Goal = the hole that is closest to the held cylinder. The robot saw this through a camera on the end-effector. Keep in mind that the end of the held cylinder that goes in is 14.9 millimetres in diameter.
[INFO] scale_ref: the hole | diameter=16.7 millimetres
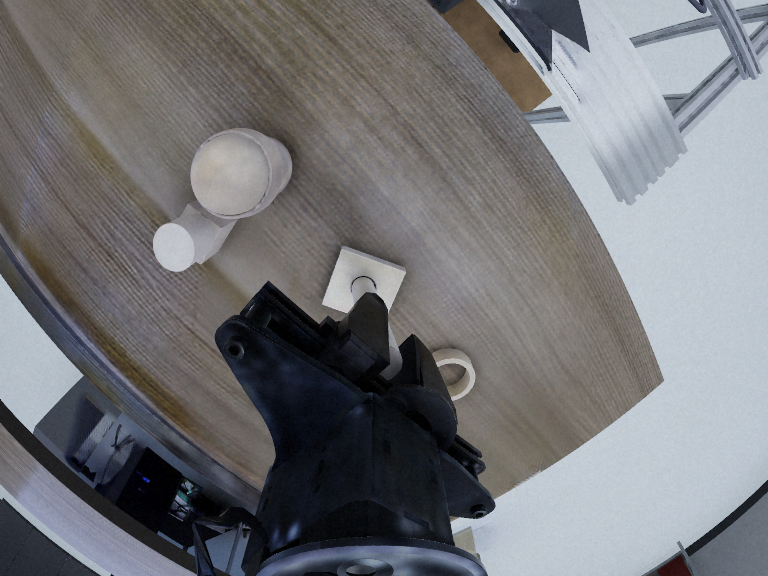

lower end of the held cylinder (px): (362, 287)
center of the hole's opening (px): (363, 288)
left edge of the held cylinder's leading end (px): (351, 287)
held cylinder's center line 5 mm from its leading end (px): (363, 289)
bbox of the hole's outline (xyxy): [350, 276, 376, 300]
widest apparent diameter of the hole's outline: 26 px
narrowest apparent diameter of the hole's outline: 24 px
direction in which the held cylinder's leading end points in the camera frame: [-0.13, -0.23, 0.96]
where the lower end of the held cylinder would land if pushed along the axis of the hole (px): (363, 286)
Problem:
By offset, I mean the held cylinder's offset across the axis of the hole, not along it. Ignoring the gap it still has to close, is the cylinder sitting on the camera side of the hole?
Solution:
Yes
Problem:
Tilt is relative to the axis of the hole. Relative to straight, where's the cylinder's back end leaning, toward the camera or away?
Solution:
It's leaning toward the camera.
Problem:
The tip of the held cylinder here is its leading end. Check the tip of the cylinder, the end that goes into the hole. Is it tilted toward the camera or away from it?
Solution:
Away from it
